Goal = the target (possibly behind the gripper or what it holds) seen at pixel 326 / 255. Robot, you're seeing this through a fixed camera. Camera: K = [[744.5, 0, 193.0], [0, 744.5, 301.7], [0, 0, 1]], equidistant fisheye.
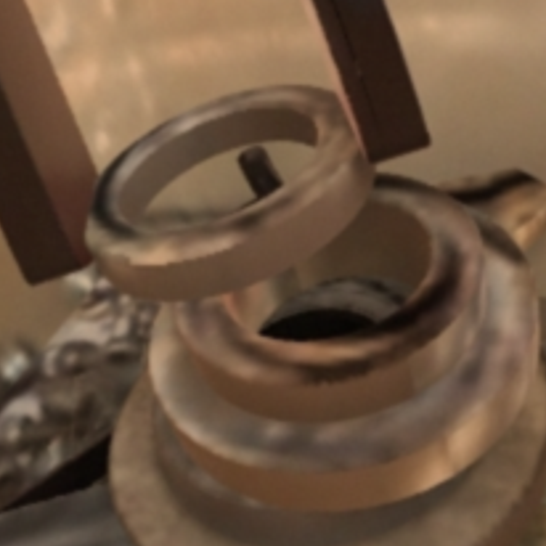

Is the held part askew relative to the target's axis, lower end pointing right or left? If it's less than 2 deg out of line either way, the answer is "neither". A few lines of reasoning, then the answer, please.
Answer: Lower end at (231, 198)
10 mm back along its center line: (200, 130)
If it were straight, that would be at (205, 127)
The difference has a component of 6.1 px left
At about 8.71 px/mm, that's 6.1 / 8.71 = 0.7 mm
Its back end leans asin(0.7 / 10) = 4° that way, so its lower end points right
=> right
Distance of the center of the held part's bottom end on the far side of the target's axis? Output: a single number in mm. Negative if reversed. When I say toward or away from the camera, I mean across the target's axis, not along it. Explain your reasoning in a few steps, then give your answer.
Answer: Lower end at (231, 198), target at (326, 255)
Gap along the axis ≈ 3.2 mm
Pushed straight on, it lands at (238, 220)
Its miss has a component of 59.7 px to the far side
Scale that way ≈ 4.75 px/mm
Offset = 59.7 / 4.75 = 12.6 mm
=> 12.6
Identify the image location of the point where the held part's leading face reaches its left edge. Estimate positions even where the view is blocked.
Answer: (97, 252)
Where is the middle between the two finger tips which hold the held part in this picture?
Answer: (229, 207)
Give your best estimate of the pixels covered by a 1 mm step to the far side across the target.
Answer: 5.4
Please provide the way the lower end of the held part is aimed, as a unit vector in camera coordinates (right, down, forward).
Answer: [0.38, 0.72, 0.58]
